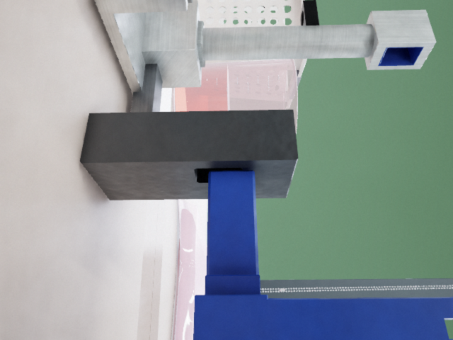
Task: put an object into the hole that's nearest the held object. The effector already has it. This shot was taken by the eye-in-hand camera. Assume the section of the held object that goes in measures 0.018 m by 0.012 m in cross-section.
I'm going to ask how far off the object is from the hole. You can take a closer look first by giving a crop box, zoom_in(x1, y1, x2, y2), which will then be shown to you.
zoom_in(130, 120, 340, 330)
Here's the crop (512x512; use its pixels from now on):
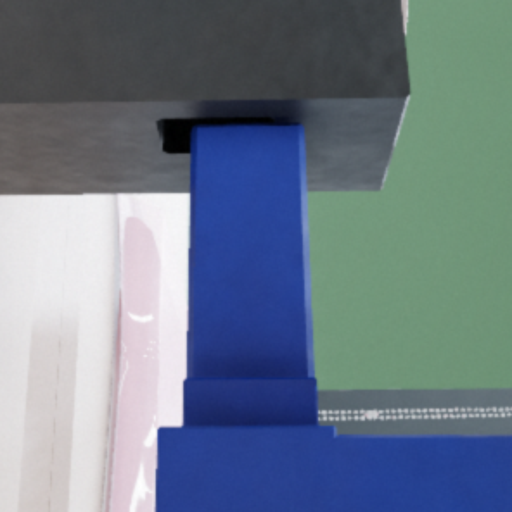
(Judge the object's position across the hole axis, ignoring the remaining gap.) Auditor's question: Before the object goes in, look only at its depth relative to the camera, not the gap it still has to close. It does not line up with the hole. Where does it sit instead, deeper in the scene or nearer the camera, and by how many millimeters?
Nearer the camera, 1.8 mm
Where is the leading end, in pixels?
(248, 137)
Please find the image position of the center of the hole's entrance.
(217, 136)
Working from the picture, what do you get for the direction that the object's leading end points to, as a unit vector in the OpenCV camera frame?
[0.00, -0.89, 0.46]
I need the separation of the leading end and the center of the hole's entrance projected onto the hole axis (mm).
1.2 mm
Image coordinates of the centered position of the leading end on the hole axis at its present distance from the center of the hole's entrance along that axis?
(217, 142)
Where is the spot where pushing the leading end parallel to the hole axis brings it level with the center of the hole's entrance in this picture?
(248, 131)
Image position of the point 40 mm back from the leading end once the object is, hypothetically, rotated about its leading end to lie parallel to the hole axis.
(250, 384)
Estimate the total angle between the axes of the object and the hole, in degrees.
0°
